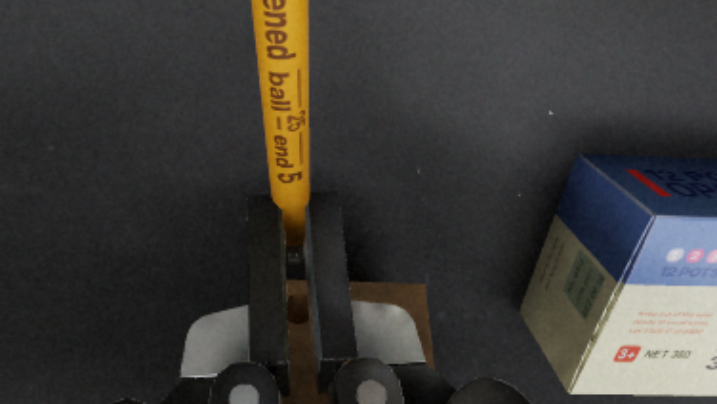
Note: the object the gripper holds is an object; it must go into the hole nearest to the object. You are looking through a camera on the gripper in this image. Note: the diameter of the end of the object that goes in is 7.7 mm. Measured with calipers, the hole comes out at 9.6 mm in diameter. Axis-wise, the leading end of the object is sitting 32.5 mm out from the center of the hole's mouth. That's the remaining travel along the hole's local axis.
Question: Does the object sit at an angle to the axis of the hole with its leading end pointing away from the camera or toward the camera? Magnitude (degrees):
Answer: 1° away
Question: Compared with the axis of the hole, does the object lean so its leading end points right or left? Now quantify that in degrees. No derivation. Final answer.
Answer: 3° right
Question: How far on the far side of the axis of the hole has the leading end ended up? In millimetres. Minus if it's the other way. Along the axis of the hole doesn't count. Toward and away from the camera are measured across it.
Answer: -2
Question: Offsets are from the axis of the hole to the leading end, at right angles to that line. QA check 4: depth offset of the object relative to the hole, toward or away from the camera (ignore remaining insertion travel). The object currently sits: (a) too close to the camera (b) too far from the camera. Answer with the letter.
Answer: a
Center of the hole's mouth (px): (298, 308)
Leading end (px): (294, 257)
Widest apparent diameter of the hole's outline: 33 px
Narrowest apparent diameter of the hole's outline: 30 px
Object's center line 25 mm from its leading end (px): (290, 195)
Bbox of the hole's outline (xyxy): [281, 293, 315, 323]
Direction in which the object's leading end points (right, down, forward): [0.04, 0.54, 0.84]
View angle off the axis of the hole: 25°
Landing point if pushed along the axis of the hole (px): (291, 314)
